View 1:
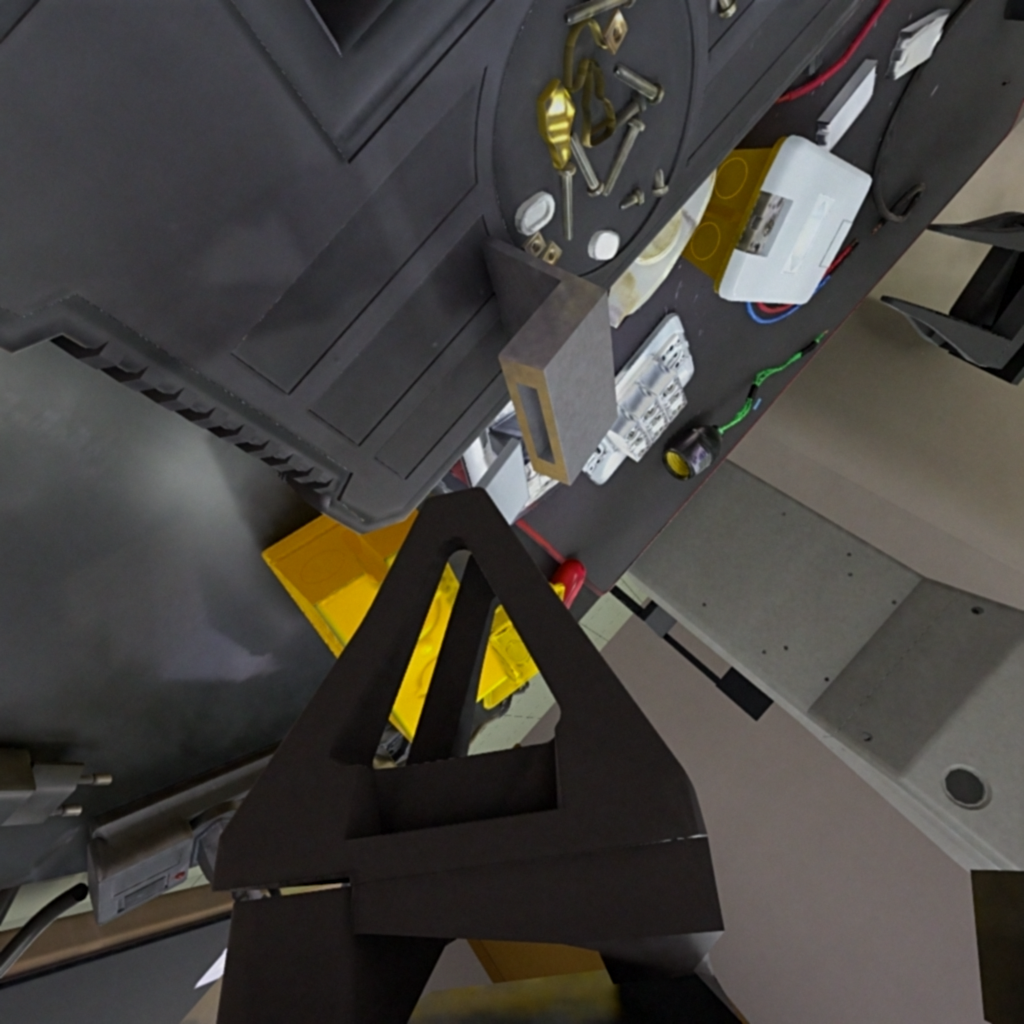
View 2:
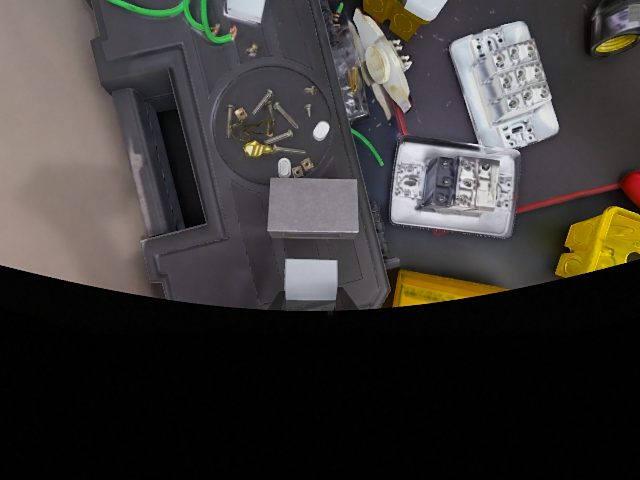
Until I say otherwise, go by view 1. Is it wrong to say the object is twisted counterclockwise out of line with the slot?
Yes

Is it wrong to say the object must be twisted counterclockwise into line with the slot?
No

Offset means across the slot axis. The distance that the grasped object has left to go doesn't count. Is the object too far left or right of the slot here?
right

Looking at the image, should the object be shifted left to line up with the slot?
Yes

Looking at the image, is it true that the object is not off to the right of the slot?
No

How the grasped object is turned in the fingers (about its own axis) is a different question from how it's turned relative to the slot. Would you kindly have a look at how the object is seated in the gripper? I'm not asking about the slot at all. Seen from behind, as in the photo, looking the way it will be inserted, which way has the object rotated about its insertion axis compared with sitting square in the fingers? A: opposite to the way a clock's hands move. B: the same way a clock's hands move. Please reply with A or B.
B

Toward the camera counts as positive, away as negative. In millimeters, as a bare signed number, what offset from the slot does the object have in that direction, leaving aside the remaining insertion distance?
2.4

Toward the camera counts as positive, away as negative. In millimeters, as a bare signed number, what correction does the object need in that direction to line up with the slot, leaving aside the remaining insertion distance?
-2.4
